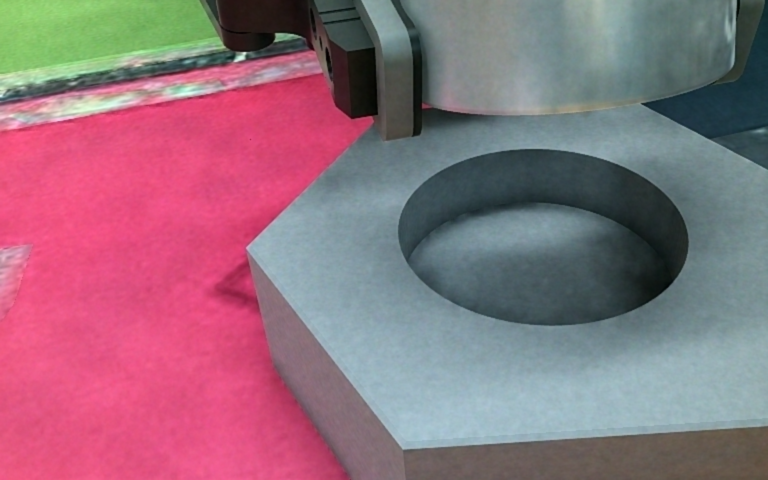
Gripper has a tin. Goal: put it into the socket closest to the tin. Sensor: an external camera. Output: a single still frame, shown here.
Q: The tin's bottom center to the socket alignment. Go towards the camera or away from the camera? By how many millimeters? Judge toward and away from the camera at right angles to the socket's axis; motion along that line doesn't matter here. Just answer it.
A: 4.2 mm away
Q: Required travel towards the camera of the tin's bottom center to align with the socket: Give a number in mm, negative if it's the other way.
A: -4.2
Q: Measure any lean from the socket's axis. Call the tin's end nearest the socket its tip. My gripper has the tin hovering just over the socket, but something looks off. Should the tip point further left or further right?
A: Further left.
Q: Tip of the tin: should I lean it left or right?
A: Left.
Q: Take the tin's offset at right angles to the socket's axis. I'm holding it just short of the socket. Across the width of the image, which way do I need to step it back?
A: To the left.
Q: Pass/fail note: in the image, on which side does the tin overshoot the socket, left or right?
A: Right
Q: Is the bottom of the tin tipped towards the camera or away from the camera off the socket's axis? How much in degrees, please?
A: 15 degrees towards
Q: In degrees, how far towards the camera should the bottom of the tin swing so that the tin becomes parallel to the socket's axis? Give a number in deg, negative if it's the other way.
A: -15
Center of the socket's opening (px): (539, 225)
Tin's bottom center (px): (564, 75)
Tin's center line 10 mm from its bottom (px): (562, 20)
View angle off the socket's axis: 52 degrees
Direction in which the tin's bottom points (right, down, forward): [0.13, 0.92, 0.38]
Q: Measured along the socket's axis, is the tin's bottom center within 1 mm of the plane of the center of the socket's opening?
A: No
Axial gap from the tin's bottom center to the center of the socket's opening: 39.1 mm
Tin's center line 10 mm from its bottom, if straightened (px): (568, 24)
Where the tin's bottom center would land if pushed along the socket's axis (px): (551, 237)
